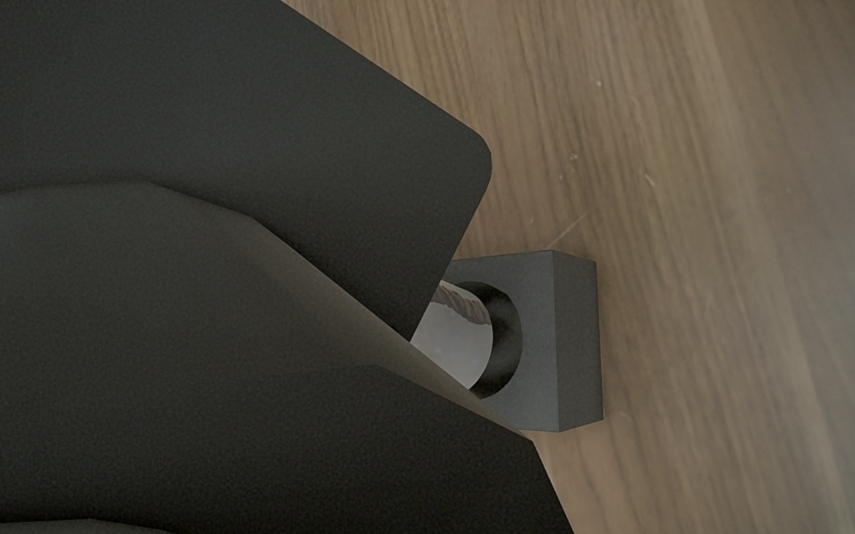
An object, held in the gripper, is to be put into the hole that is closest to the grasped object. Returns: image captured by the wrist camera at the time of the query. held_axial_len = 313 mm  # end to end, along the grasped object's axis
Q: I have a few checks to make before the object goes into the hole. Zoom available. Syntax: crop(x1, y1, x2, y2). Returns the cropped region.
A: crop(340, 240, 550, 450)
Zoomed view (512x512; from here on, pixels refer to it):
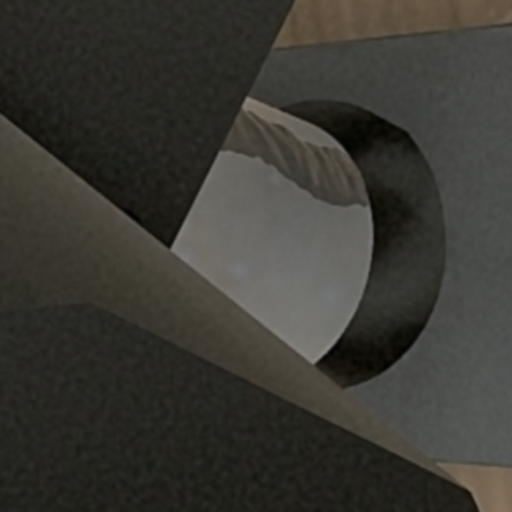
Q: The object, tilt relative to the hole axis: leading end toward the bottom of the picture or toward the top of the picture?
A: down
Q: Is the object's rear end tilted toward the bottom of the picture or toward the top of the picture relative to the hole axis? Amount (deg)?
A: up, 10 deg
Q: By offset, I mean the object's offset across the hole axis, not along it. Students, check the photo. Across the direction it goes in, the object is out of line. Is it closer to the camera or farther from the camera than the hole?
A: Farther
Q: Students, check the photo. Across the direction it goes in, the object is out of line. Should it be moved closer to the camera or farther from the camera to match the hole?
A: Closer
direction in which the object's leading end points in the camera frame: [0.62, 0.27, 0.74]
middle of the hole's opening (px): [314, 244]
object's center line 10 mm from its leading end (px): [220, 241]
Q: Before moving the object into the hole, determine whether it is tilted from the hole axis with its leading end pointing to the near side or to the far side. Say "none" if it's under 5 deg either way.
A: none
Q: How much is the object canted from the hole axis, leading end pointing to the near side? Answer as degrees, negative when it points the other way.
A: 4
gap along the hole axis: 0.0047 m
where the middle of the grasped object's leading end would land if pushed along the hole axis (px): [273, 253]
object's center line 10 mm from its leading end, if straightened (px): [222, 253]
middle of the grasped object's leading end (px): [257, 253]
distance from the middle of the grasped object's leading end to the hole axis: 0.0083 m
